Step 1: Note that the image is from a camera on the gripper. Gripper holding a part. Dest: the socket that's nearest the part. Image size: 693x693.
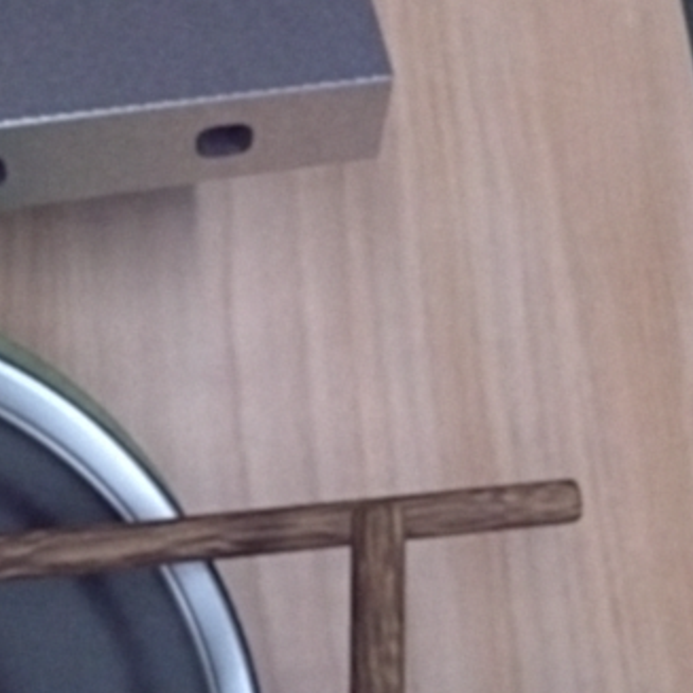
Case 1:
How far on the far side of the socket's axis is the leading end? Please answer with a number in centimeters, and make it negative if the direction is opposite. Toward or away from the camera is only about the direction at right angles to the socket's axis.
-0.9
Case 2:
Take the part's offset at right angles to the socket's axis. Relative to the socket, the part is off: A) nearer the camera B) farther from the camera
A
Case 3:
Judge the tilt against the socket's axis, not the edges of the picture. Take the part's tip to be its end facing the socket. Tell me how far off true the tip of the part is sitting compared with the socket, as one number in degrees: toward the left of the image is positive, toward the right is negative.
-14°
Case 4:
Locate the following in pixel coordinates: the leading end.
[378, 510]
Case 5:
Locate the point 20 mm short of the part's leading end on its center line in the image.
[376, 658]
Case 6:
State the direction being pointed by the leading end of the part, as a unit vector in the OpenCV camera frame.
[-0.03, -0.89, 0.45]
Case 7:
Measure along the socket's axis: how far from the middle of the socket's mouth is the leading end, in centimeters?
6.9 cm
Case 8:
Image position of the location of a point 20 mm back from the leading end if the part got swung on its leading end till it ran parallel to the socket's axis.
[413, 653]
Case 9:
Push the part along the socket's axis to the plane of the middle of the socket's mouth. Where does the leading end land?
[277, 97]
